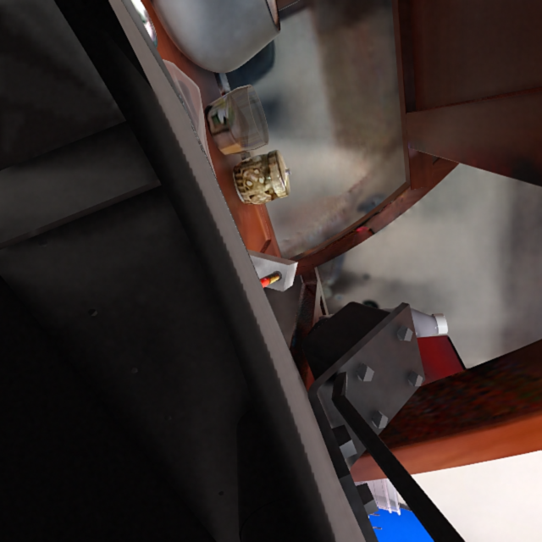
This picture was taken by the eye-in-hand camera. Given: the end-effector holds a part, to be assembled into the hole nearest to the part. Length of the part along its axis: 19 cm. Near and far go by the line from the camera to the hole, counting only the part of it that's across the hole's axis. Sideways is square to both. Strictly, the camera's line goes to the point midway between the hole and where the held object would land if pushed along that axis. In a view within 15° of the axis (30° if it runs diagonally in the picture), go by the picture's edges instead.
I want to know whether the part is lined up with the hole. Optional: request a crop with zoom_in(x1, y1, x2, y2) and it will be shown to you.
zoom_in(240, 260, 340, 360)
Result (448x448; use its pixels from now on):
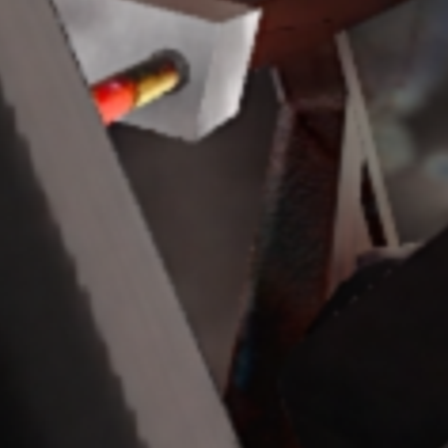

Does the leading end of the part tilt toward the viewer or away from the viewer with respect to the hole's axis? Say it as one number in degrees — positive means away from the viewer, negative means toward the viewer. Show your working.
If it were straight, the part would be seen about 18° from end-on
It's seen about 27° from end-on
Its tail end leans 27 - 18 = 9° away from the viewer, so its leading end points toward the viewer
Final answer: -9

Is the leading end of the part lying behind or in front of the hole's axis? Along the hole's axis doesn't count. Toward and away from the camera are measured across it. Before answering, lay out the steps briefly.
Leading end at (163, 70), hole at (167, 71)
Gap along the axis ≈ 15.7 mm
Pushed straight in, it lands at (185, 61)
Its miss has a component of 20.3 px toward the viewer
Scale that way ≈ 4.71 px/mm
Offset = 20.3 / 4.71 = 4.3 mm
Final answer: in front

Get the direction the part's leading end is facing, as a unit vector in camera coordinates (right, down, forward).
[0.42, -0.19, 0.89]

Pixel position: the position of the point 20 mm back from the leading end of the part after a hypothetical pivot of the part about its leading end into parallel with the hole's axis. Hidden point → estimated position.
(131, 85)
